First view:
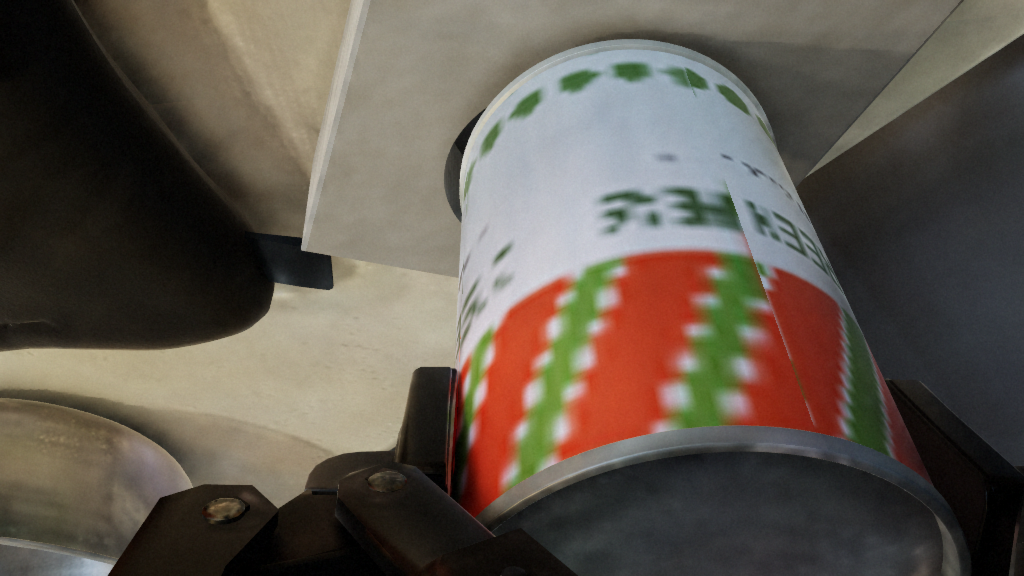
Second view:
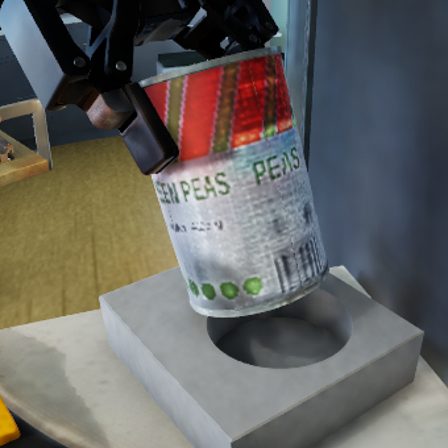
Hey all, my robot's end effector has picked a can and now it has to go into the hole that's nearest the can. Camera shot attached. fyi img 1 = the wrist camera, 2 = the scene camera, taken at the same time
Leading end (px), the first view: (617, 187)
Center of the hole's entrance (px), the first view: (589, 182)
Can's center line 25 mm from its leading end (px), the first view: (628, 249)
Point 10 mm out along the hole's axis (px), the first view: (591, 211)
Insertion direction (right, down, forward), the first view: [-0.02, -0.82, 0.57]
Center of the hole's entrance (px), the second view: (279, 320)
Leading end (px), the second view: (259, 281)
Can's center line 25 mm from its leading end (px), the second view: (247, 237)
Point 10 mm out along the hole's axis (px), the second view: (280, 304)
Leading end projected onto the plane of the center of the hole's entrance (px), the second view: (259, 306)
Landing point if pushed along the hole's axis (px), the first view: (611, 139)

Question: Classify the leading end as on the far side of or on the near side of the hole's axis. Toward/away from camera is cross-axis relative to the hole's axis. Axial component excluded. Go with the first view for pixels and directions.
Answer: Near side

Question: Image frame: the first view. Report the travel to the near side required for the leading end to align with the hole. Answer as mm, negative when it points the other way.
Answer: -15.1

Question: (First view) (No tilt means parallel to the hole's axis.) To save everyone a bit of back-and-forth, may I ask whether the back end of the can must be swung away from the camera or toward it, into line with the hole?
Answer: Away

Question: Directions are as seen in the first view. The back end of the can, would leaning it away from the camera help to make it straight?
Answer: Yes

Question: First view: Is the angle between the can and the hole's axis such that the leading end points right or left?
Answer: Left

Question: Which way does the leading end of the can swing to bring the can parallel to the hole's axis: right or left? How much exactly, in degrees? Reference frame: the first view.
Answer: 2° right

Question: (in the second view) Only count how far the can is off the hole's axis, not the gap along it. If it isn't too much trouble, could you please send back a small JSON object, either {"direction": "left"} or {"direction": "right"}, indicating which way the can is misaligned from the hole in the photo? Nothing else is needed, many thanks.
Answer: {"direction": "left"}
